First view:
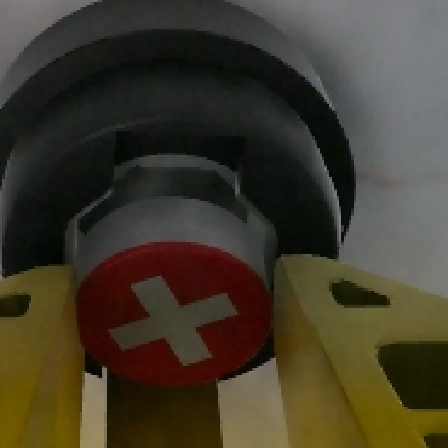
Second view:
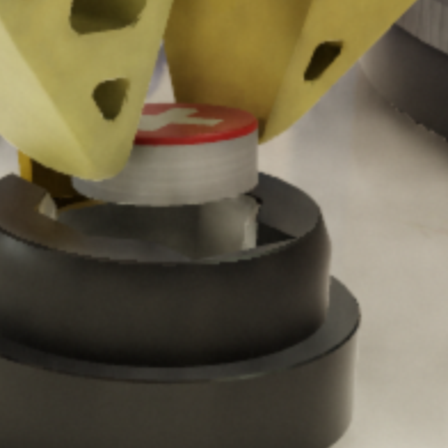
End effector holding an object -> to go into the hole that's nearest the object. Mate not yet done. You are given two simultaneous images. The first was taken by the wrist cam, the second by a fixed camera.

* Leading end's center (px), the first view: [169, 265]
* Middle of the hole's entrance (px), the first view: [170, 251]
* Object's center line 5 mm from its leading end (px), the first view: [171, 299]
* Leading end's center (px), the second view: [164, 185]
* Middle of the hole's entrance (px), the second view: [159, 208]
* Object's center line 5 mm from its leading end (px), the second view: [164, 144]
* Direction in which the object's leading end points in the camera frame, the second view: [0.03, 0.97, 0.25]
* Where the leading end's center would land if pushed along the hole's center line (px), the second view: [163, 209]
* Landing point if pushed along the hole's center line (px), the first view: [167, 248]
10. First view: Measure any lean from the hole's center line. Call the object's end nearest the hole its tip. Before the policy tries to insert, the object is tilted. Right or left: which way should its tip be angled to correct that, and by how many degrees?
Left, 2 degrees
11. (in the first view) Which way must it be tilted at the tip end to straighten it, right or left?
left
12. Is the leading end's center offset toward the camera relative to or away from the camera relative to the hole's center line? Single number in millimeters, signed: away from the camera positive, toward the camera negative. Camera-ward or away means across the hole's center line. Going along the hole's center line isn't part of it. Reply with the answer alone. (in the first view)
-0.5
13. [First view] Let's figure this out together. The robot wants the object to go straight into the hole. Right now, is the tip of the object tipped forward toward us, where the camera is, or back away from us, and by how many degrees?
Forward toward us, 6 degrees.
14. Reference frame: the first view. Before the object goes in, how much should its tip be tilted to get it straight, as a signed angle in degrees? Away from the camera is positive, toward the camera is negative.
+6°
